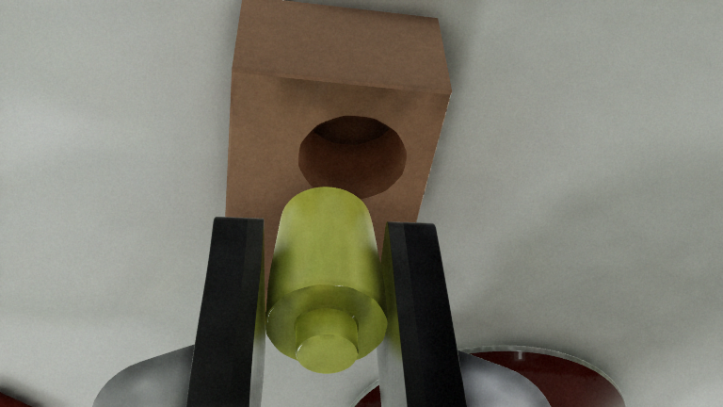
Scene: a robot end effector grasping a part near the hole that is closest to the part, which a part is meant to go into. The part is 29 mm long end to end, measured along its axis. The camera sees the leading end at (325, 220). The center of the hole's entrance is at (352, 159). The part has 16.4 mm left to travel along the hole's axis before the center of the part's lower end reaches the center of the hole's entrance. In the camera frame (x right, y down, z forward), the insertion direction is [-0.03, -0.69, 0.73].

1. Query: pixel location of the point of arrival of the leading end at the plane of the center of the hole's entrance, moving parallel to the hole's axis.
(325, 158)
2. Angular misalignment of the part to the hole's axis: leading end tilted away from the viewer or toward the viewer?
Away
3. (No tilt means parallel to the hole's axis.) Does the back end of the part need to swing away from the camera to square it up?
Yes
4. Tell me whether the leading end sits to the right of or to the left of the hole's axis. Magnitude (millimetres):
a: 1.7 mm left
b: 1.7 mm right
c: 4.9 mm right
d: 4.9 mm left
d
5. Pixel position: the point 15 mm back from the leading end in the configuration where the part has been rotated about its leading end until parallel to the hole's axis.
(325, 288)
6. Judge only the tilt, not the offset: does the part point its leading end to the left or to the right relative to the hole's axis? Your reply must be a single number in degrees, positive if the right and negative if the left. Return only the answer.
0
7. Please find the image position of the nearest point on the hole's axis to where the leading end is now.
(354, 222)
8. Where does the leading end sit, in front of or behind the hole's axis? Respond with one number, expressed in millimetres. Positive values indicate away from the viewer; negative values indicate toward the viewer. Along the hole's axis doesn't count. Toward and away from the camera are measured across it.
-0.4
